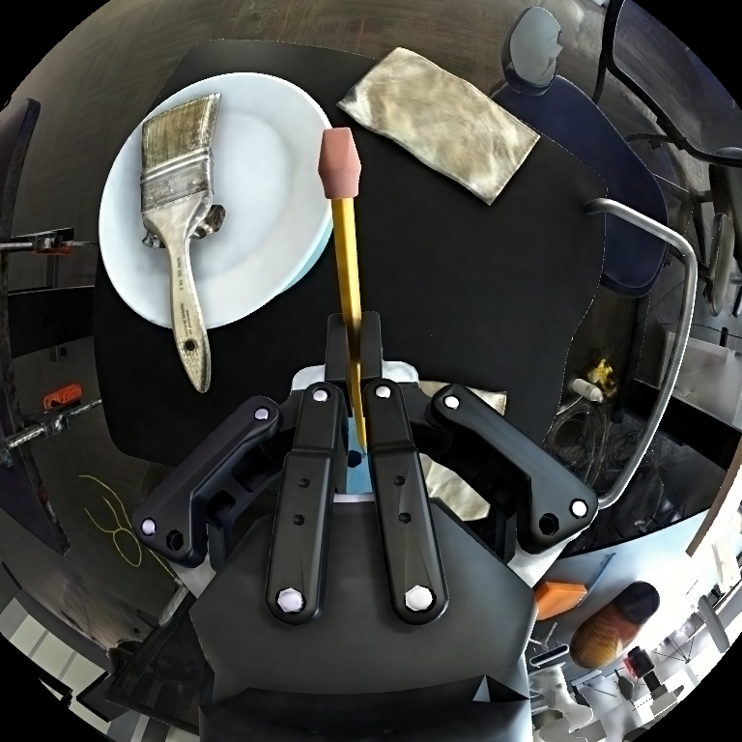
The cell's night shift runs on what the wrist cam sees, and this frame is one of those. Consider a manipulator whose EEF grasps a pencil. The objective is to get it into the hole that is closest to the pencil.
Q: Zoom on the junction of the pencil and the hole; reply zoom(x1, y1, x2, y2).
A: zoom(300, 400, 400, 500)
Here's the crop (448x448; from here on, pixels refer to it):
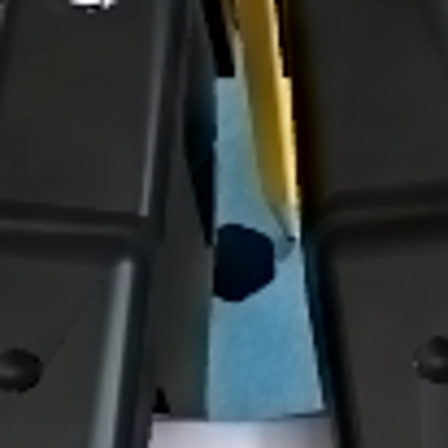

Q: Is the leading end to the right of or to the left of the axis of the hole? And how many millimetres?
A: 8.5 mm right

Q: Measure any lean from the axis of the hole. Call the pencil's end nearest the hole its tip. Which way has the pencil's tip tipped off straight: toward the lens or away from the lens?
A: Toward the lens, by 7°.

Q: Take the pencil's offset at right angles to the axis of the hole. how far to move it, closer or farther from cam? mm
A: closer, 1.2 mm

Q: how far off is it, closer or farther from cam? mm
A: farther, 1.2 mm

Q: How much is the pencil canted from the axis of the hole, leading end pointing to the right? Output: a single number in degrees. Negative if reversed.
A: -2

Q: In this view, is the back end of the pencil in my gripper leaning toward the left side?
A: No
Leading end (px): (293, 241)
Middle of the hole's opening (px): (233, 262)
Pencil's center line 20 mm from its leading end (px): (284, 154)
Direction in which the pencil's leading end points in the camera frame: [0.04, 0.75, 0.66]
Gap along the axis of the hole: 0.4 mm
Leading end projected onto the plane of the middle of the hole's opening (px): (293, 243)
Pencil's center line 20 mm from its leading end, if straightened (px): (282, 170)
